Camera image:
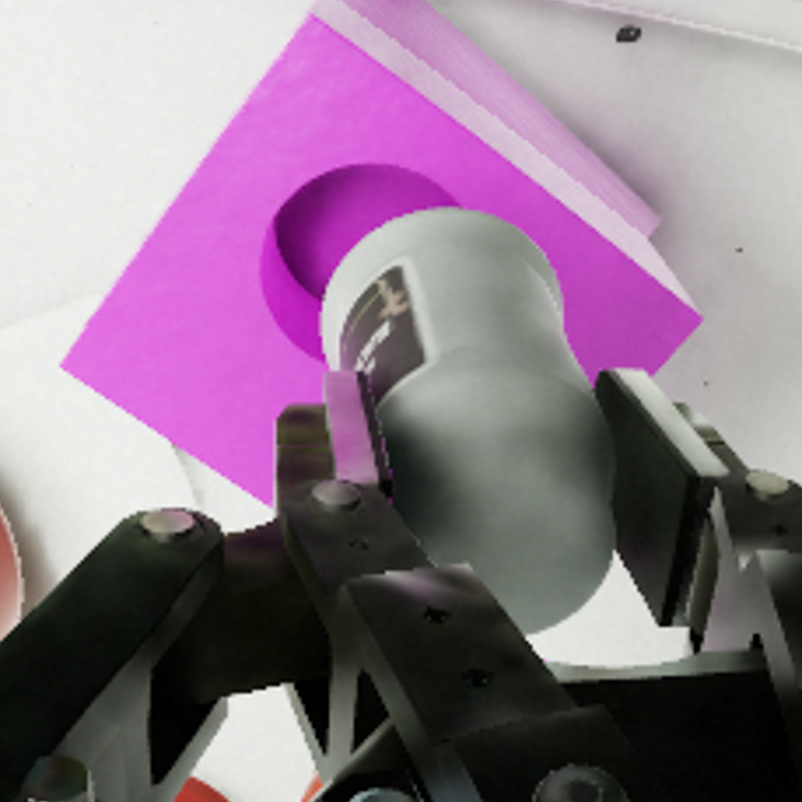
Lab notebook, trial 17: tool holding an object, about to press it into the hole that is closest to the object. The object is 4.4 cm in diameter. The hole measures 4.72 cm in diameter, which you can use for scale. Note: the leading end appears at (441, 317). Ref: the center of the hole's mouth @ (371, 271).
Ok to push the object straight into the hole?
Not yet. Swing the object's rear end 4.8° to the left and 6.8° nearer to the camera, pivoting on its leading end. Shift the object 13.1 mm to the left and 2.4 mm further from the camera. Then guide it straight in.
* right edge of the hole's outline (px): (482, 264)
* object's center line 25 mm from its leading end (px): (463, 389)
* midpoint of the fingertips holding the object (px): (478, 431)
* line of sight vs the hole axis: 19.2°
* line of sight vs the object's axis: 29.2°
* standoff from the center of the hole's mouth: 34.7 mm
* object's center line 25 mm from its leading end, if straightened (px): (449, 374)
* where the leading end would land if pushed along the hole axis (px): (432, 257)
